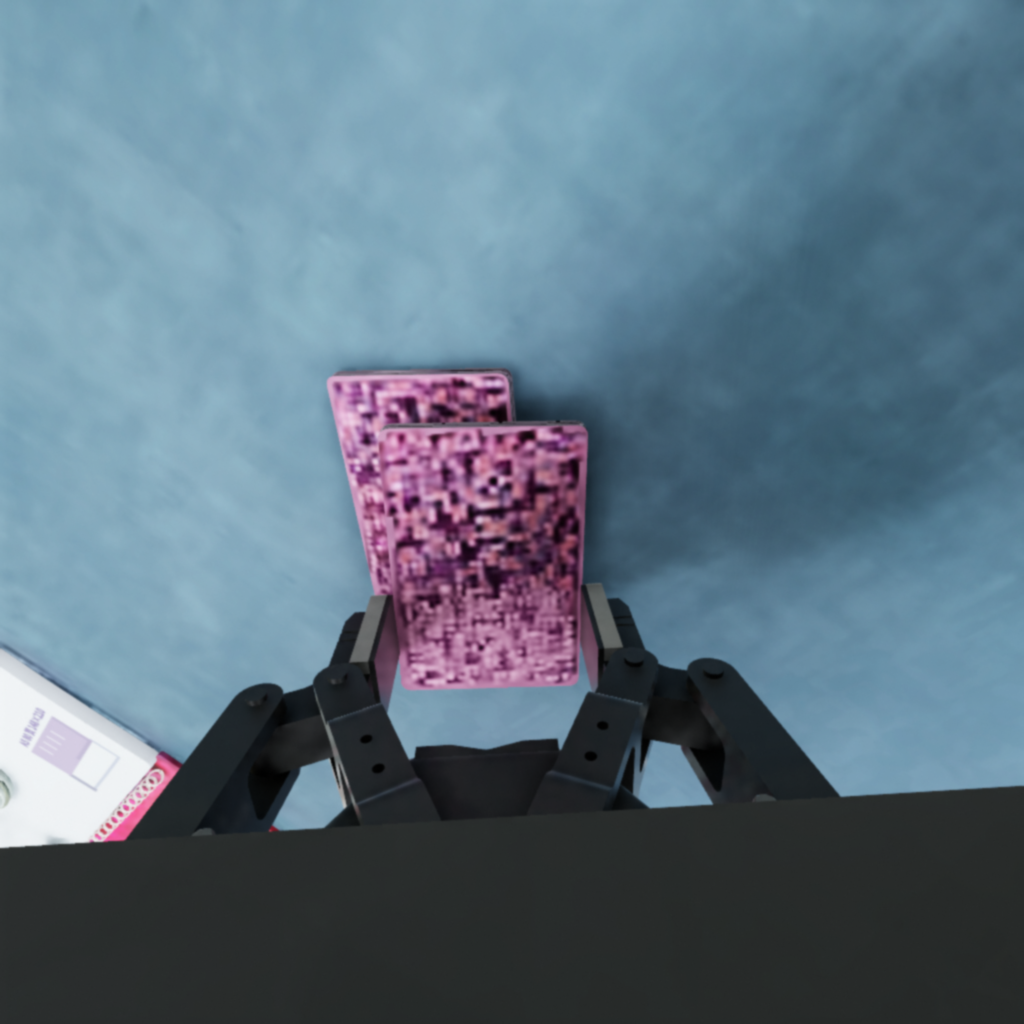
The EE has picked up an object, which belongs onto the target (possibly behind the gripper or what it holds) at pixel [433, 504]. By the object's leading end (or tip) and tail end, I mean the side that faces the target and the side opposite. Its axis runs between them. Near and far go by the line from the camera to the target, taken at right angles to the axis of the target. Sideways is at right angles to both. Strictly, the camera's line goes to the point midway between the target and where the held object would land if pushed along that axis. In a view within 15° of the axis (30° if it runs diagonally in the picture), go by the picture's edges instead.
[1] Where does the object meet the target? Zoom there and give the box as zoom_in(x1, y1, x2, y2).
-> zoom_in(310, 130, 880, 700)
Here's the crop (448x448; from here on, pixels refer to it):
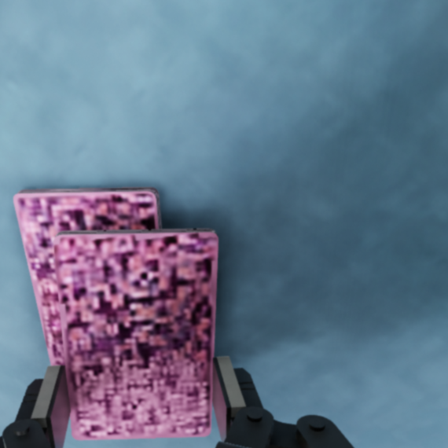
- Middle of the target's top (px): [97, 294]
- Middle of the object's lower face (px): [139, 338]
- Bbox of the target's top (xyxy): [10, 190, 172, 382]
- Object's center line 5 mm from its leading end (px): [139, 344]
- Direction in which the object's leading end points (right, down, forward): [-0.03, -0.39, 0.92]
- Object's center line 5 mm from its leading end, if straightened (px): [136, 345]
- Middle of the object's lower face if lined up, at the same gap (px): [84, 314]
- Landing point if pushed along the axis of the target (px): [148, 317]
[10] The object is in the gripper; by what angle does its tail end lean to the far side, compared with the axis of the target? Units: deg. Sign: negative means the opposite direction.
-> -13
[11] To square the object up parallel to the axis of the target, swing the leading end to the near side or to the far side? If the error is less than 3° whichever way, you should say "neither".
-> Near side
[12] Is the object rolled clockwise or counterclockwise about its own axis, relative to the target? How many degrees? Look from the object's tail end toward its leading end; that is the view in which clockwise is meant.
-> Clockwise, 3°
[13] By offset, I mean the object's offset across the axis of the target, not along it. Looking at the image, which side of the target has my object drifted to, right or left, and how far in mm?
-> Right, 24 mm
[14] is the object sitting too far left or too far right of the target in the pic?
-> too far right
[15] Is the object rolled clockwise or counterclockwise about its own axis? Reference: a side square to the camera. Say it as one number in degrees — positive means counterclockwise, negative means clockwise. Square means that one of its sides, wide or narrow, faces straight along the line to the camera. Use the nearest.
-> +2
